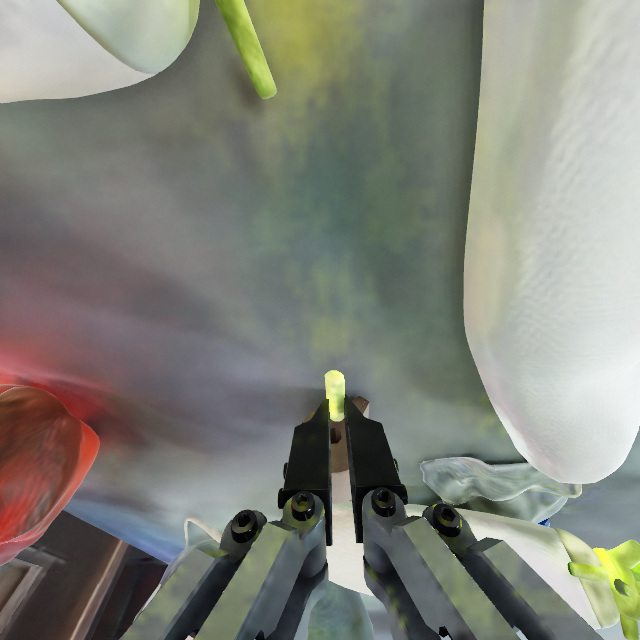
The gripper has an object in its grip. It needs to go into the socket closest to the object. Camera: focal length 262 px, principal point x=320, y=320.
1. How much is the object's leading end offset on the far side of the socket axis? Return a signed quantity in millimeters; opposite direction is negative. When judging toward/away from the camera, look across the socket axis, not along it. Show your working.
Leading end at x=336, y=416, socket at x=332, y=435
Gap along the axis ≈ 26.6 mm
Pushed straight in, it lands at x=338, y=444
Its miss has a component of 9.3 px toward the camera
Scale that way ≈ 1.67 px/mm
Offset = 9.3 / 1.67 = 5.6 mm
=> -5.6
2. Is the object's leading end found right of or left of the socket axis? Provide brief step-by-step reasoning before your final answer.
Leading end at x=336, y=416, socket at x=332, y=435
Gap along the axis ≈ 26.6 mm
Pushed straight in, it lands at x=338, y=444
Its miss has a component of 4.7 px right
Scale that way ≈ 1.76 px/mm
Offset = 4.7 / 1.76 = 2.7 mm
=> right
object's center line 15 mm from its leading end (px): x=335, y=396
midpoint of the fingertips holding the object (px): x=336, y=396
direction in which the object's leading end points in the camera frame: [0.07, 0.82, 0.57]
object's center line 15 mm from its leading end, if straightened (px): x=336, y=396
